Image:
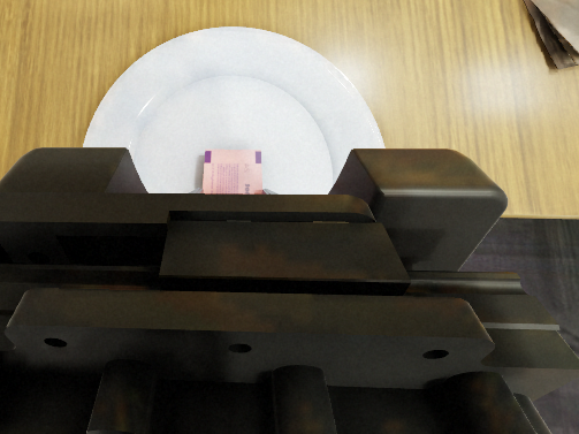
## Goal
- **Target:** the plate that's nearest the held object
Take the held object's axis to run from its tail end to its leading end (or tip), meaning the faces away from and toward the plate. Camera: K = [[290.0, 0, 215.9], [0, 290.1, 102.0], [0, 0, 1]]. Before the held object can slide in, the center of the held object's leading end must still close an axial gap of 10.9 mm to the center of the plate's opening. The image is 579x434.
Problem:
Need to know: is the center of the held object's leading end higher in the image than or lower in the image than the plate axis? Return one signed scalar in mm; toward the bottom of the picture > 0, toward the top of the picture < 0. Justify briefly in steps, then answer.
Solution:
Leading end at (232,204), plate at (231,174)
Gap along the axis ≈ 10.9 mm
Pushed straight in, it lands at (232,200)
Its miss has a component of 26.5 px toward the bottom of the picture
Scale that way ≈ 1.72 px/mm
Offset = 26.5 / 1.72 = 15.4 mm
So: 15.4
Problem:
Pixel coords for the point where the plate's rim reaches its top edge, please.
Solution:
(230,39)
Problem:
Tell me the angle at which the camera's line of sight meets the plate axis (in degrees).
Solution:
5 deg
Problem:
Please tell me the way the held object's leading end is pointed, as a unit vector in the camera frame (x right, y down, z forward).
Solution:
[0.04, 0.29, 0.96]
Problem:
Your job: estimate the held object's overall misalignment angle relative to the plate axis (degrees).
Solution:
8 deg
